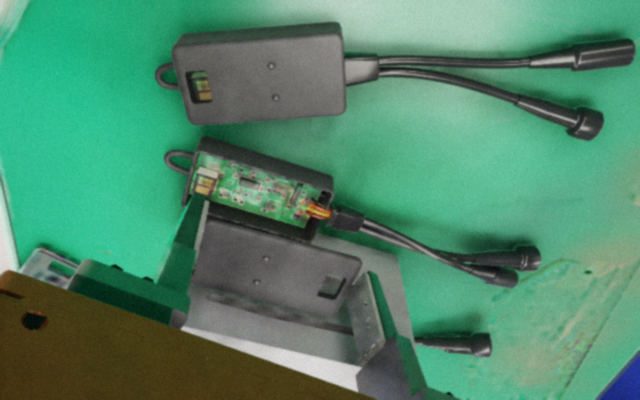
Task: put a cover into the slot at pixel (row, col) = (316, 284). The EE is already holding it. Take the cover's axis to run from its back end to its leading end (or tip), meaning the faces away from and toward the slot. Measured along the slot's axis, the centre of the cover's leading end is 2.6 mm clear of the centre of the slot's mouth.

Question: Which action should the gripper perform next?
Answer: Tilt the cover's back end 3° toward the camera, pivoting on its leading end. Move the cover 12 mm right. Then guide it straight in.
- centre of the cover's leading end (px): (261, 300)
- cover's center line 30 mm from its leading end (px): (282, 249)
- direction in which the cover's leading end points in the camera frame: [-0.35, 0.79, 0.51]
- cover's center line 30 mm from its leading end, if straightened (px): (282, 251)
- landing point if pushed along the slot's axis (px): (259, 303)
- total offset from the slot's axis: 12 mm
